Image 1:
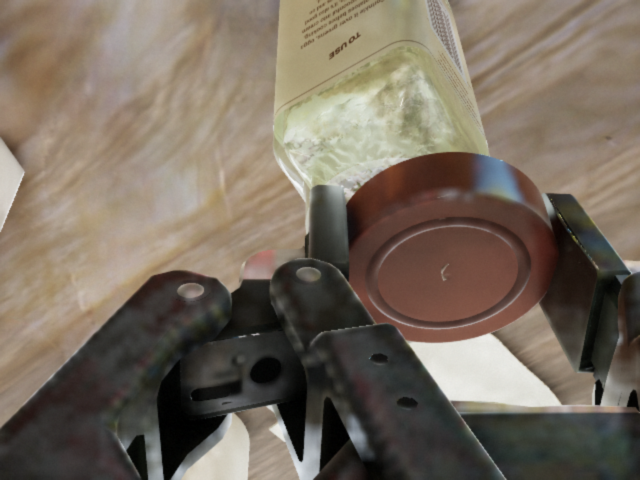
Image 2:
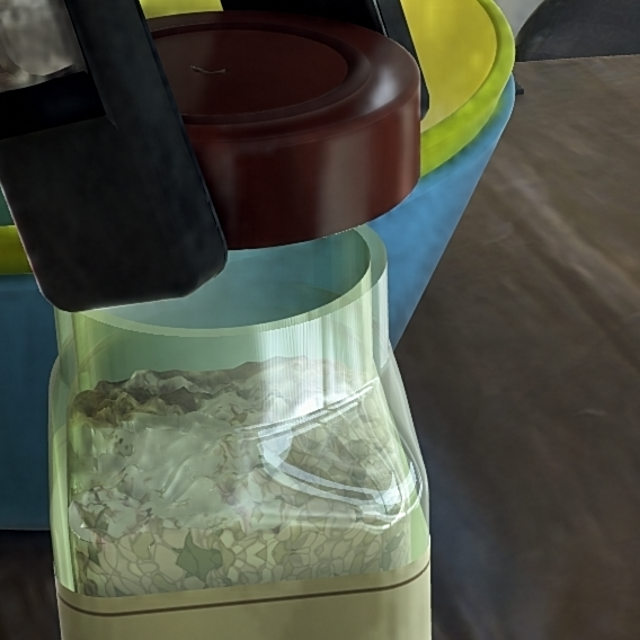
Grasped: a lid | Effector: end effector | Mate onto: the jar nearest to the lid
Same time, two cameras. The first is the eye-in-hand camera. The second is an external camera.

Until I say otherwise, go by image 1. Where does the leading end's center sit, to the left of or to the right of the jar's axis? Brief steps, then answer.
Leading end at (440, 233), jar at (391, 224)
Gap along the axis ≈ 6.7 mm
Pushed straight on, it lands at (436, 212)
Its miss has a component of 46.3 px to the right
Scale that way ≈ 4.54 px/mm
Offset = 46.3 / 4.54 = 10.2 mm
Final answer: Right
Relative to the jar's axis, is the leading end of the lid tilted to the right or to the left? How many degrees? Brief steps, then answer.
Leading end at (440, 233)
10 mm back along its center line: (445, 268)
If it were straight, that would be at (445, 268)
The difference has a component of 0.3 px to the left
At about 4.94 px/mm, that's 0.3 / 4.94 = 0.1 mm
Its rear end leans asin(0.1 / 10) = 1° that way, so its leading end points to the right
Final answer: 1° right
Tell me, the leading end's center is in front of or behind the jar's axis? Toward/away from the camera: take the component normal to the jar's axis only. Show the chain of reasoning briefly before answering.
Image 1: leading end at (440, 233), jar at (391, 224)
Image 2: leading end at (228, 171), jar at (219, 260)
Let g be the gap along the axis, d the offset away from image 1's camera, and s the offset to the right in image 1
s ≈ 10.2 mm
In image 1 it looks 3.1 mm out along the axis: 0.7 g + 0.71 d - 0.03 s = 3.1
In image 2 it looks 10.4 mm out along the axis: 0.91 g - 0.14 d + 0.39 s = 10.4
Solving: g = 6.8 mm, d = -1.9 mm
Final answer: In front
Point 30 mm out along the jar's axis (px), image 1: (403, 331)
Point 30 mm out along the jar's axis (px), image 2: (204, 8)
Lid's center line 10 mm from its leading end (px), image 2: (224, 90)
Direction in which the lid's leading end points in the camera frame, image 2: [0.02, 0.89, 0.46]
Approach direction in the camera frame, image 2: [0.03, 0.89, 0.45]
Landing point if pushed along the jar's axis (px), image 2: (231, 223)
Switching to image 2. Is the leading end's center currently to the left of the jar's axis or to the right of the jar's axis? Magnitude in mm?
1.7 mm right
